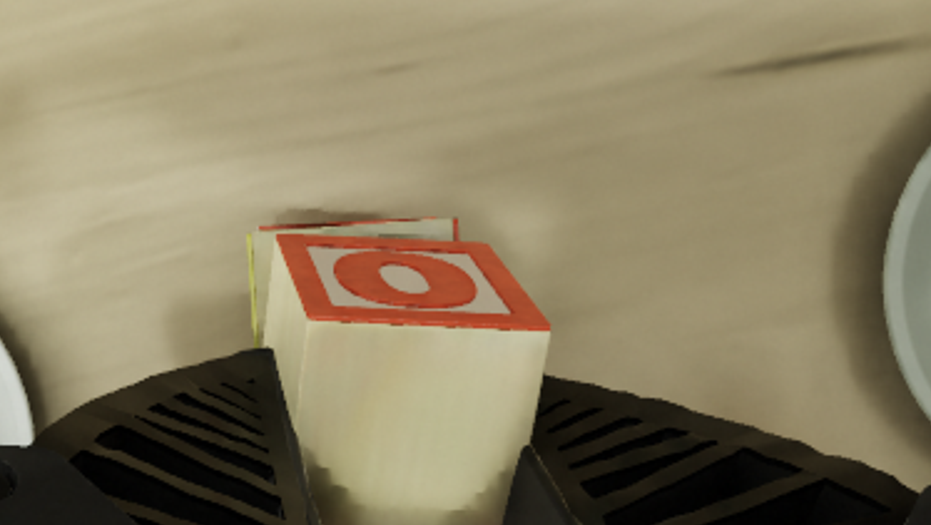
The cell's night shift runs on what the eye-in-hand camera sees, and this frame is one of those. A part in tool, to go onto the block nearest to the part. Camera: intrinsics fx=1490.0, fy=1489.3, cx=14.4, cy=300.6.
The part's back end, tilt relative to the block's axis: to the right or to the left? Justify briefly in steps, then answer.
Leading end at (367, 338)
20 mm back along its center line: (397, 401)
If it were straight, that would be at (369, 346)
The difference has a component of 28.4 px to the right
At about 8.09 px/mm, that's 28.4 / 8.09 = 3.5 mm
Its back end leans asin(3.5 / 20) = 10° that way, so its leading end points to the left
Answer: Right

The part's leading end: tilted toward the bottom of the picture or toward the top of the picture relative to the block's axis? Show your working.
Leading end at (367, 338)
20 mm back along its center line: (397, 401)
If it were straight, that would be at (369, 346)
The difference has a component of 56.0 px toward the bottom of the picture
At about 7.84 px/mm, that's 56.0 / 7.84 = 7.1 mm
Its back end leans asin(7.1 / 20) = 21° that way, so its leading end points toward the top of the picture
Answer: Up

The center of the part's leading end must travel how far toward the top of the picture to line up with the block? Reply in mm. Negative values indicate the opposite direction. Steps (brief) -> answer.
Leading end at (367, 338), block at (358, 323)
Gap along the axis ≈ 8.1 mm
Pushed straight on, it lands at (366, 335)
Its miss has a component of 11.5 px toward the bottom of the picture
Scale that way ≈ 6.87 px/mm
Offset = 11.5 / 6.87 = 1.7 mm
Answer: 1.7

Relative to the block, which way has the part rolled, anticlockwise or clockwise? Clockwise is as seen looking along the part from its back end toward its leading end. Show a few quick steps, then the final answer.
Across its leading end, its midline runs from (263, 333) to (470, 343)
Matched to the block, that would run from (263, 348) to (471, 328)
So it's rolled about 9° clockwise
Answer: Clockwise
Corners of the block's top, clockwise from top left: (248, 233), (457, 218), (470, 416), (261, 426)
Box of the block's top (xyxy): [248, 218, 470, 426]
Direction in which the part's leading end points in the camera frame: [0.03, -0.38, 0.92]
